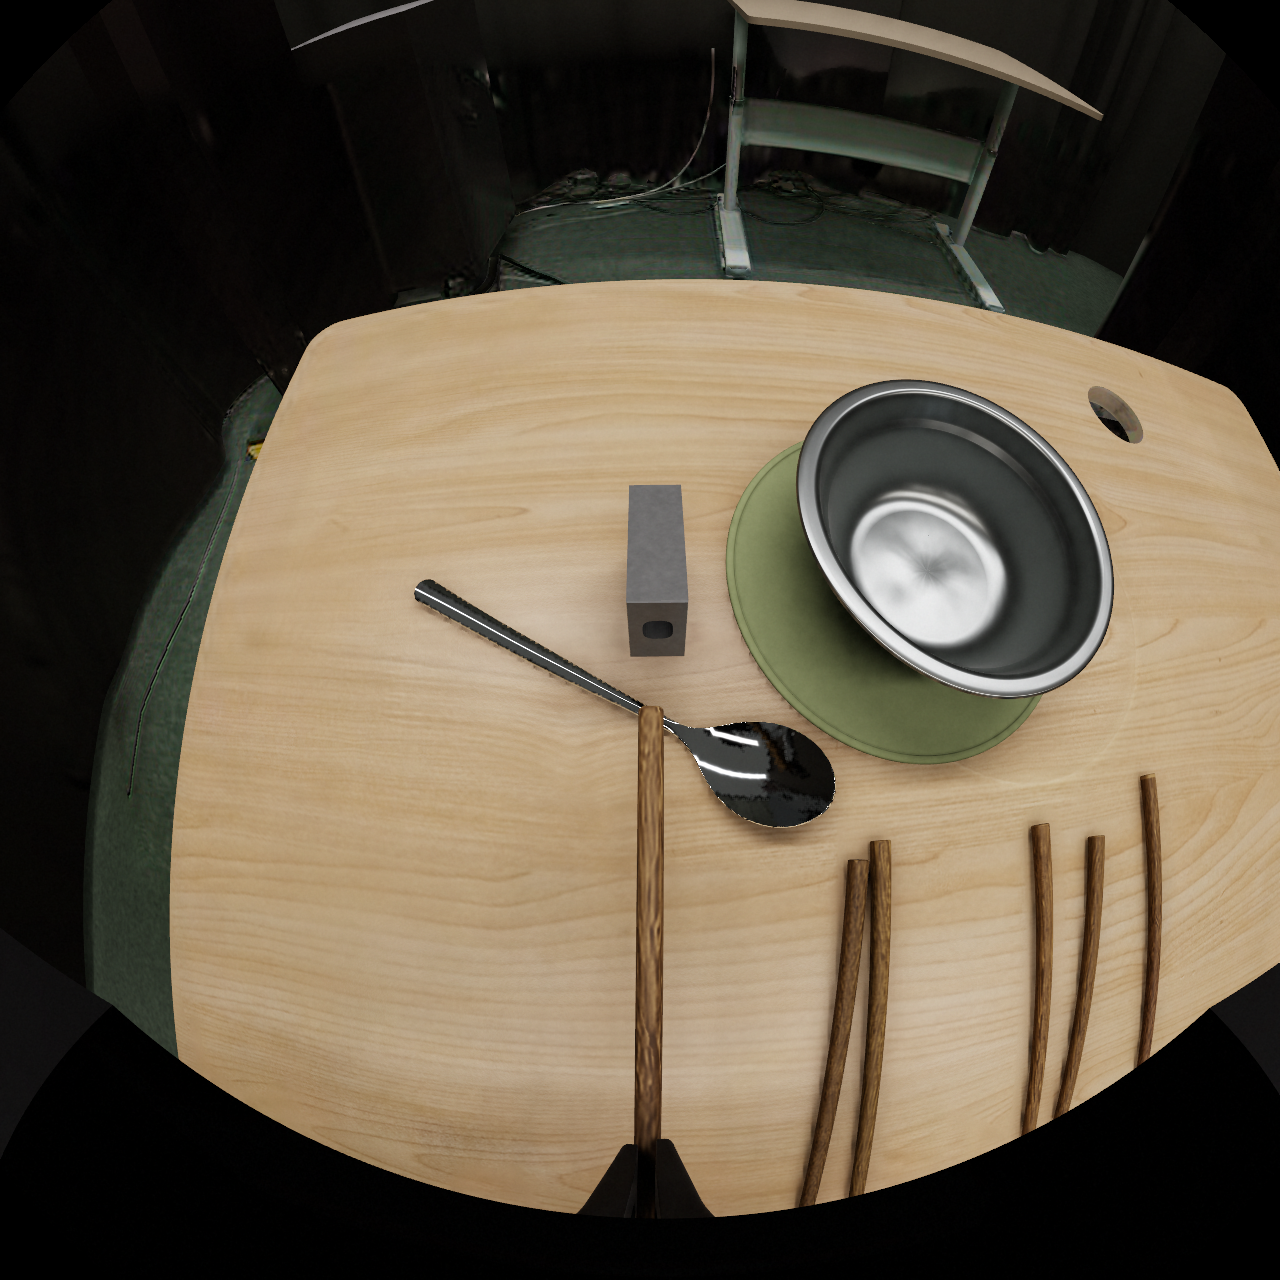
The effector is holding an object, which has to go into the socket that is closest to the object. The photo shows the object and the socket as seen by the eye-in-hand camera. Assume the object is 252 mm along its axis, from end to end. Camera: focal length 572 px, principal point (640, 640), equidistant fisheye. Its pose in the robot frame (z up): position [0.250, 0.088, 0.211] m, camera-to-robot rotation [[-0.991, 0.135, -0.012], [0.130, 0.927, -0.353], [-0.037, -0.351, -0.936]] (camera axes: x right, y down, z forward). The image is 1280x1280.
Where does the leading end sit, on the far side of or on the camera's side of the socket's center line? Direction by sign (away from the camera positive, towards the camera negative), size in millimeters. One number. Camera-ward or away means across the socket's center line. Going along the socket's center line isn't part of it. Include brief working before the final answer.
Leading end at (651, 710), socket at (657, 630)
Gap along the axis ≈ 25.7 mm
Pushed straight in, it lands at (650, 637)
Its miss has a component of 7.2 px away from the camera
Scale that way ≈ 1.84 px/mm
Offset = 7.2 / 1.84 = 3.9 mm
So: 3.9
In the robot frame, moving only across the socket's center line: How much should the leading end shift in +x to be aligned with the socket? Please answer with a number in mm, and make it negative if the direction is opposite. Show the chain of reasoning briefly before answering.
Move right ≈ 2.2 mm, along [-0.99, 0.13, -0.01]
Move away from the camera ≈ -3.9 mm, along [0.04, 0.23, -0.97]
x: 2.2 × -0.99 + -3.9 × 0.04 = -2.3 mm
So: -2.3
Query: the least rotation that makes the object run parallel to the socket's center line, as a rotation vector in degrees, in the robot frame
[0, 0, 0]
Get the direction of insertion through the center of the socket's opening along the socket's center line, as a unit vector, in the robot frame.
[-0.12, -0.96, -0.24]
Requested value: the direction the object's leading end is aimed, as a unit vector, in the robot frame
[-0.13, -0.96, -0.24]
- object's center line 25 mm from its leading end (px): (650, 792)
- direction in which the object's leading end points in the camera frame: [0.01, -0.82, 0.57]
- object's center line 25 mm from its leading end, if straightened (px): (651, 792)
